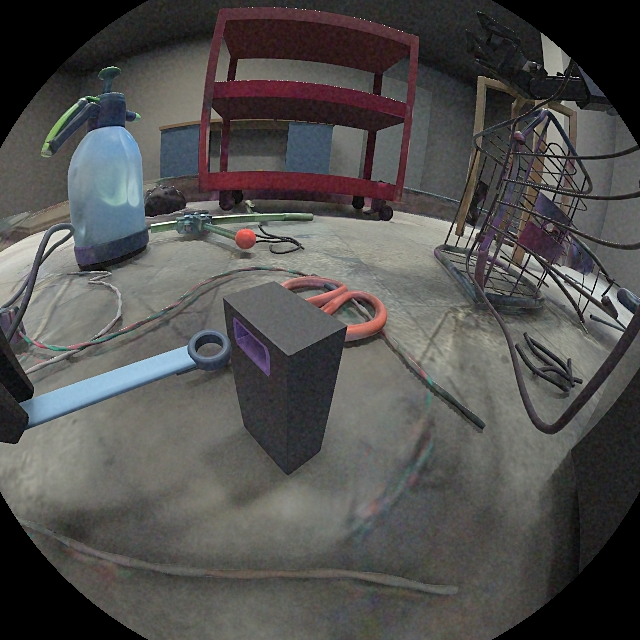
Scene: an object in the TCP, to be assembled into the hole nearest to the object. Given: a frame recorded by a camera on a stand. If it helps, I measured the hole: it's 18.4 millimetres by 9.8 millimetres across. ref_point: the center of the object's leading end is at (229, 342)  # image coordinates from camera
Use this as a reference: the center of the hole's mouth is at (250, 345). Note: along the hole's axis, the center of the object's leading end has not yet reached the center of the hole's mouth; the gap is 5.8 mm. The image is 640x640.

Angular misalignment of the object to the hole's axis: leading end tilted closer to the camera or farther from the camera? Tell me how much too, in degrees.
closer, 5 degrees
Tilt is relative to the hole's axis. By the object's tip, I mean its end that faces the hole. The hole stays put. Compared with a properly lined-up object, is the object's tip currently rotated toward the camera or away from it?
The tip is rotated 5° toward the camera.
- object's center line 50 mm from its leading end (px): (85, 393)
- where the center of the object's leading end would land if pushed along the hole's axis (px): (245, 336)
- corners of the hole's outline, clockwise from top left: (235, 320), (265, 349), (266, 372), (237, 343)
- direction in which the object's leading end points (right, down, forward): [0.78, -0.28, 0.56]
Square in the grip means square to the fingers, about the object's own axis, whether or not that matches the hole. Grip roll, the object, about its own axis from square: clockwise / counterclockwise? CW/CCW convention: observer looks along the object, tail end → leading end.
clockwise
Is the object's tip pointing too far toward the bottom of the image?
Yes
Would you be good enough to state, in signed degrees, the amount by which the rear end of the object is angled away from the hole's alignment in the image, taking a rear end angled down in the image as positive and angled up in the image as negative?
-4°
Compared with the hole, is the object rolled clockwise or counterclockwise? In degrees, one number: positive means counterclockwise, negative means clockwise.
-11
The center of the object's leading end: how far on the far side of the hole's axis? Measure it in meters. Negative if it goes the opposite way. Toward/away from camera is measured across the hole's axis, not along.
0.0009
